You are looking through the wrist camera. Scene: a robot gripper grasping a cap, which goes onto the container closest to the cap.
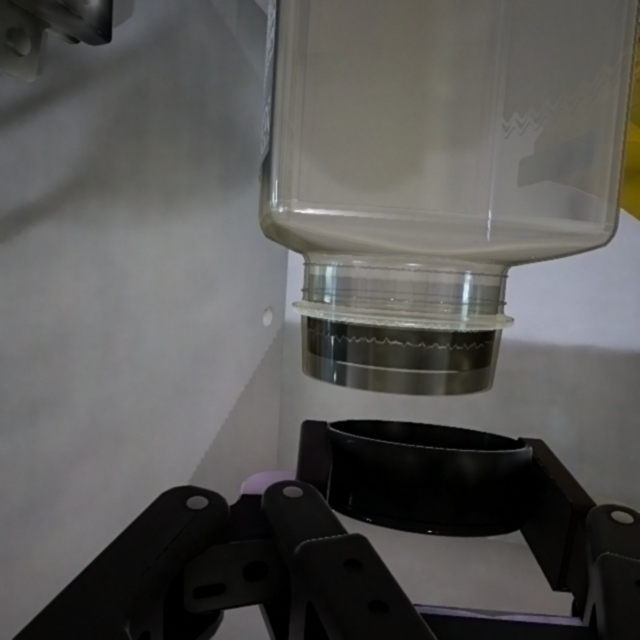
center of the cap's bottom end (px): [424, 433]
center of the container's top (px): [395, 375]
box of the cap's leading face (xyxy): [324, 419, 532, 452]
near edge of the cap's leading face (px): [427, 447]
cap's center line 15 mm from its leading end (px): [420, 489]
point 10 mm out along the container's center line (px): [393, 413]
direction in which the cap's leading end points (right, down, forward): [0.08, -0.99, 0.06]
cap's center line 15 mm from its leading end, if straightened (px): [420, 487]
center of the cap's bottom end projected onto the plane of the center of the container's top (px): [429, 374]
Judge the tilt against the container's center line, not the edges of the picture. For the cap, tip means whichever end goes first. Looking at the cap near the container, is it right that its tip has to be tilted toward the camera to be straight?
Yes
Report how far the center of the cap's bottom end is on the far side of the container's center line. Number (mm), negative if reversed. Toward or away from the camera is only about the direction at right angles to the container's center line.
6.1
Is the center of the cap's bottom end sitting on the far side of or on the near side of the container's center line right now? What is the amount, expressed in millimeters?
far side, 6.1 mm
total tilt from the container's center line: 8°
